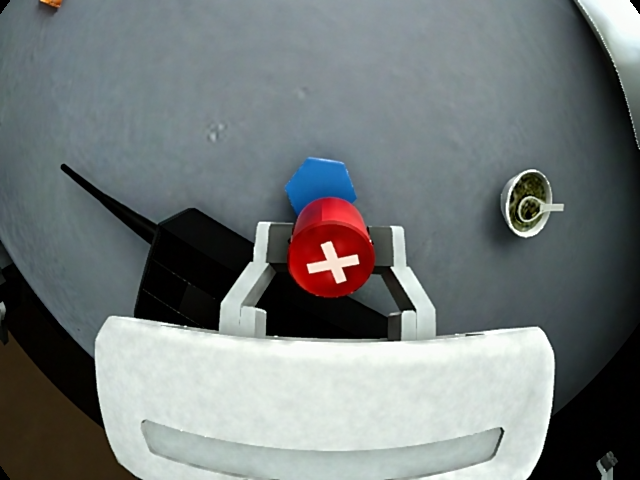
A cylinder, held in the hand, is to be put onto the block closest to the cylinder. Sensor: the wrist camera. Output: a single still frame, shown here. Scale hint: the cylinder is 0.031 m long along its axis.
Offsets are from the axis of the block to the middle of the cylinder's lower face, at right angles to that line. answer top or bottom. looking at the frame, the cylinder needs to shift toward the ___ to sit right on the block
top
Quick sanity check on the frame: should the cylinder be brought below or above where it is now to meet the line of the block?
Above
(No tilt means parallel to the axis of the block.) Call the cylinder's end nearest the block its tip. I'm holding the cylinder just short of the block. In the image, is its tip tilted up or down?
Up
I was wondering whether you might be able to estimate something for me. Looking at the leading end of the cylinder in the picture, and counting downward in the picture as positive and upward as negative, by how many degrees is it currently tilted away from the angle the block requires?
-5°
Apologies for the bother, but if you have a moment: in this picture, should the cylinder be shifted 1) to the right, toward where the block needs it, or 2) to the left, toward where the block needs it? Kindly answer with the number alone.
2
